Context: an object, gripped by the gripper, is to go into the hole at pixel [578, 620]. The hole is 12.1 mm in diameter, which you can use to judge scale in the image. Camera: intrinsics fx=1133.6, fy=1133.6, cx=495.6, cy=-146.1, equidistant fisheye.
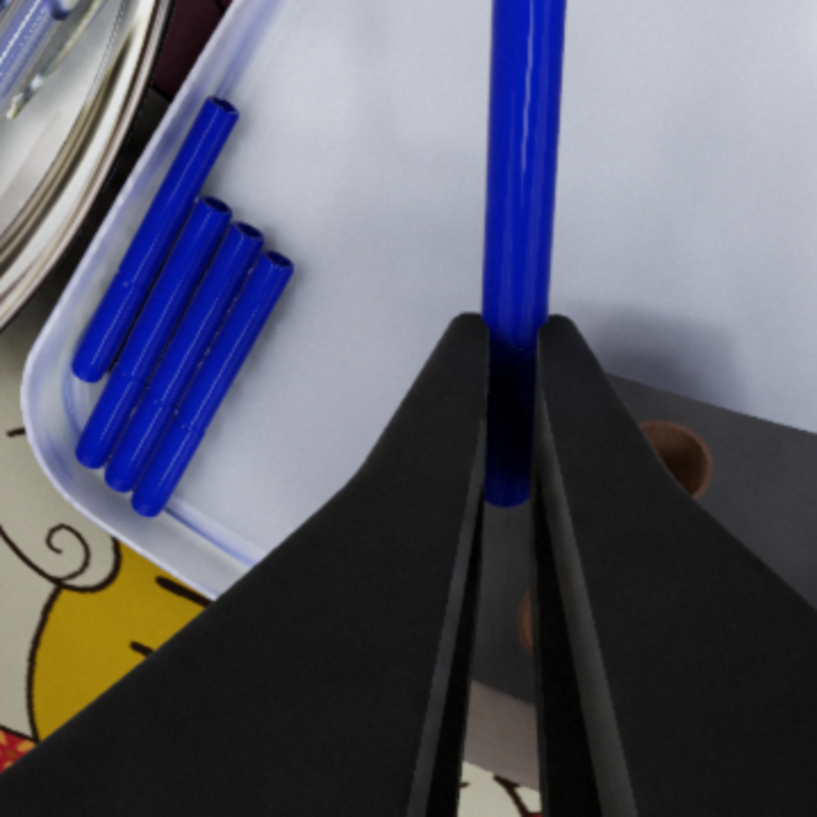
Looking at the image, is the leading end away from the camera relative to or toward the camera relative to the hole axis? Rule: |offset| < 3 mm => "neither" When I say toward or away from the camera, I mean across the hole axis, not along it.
away
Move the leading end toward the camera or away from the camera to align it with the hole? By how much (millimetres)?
toward, 7.6 mm
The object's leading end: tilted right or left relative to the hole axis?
left
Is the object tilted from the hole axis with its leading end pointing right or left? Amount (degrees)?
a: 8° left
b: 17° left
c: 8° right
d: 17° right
a
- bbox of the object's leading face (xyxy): [476, 475, 534, 513]
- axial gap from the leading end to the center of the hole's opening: 19.0 mm
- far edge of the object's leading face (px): [502, 475]
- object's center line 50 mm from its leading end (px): [527, 47]
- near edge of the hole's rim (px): [585, 667]
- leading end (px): [505, 494]
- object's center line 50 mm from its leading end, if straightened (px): [449, 154]
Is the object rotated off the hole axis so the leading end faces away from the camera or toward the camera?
toward
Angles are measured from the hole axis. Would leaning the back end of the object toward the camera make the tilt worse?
No
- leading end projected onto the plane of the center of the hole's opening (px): [518, 569]
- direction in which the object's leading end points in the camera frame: [-0.03, 0.98, 0.19]
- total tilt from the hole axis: 19°
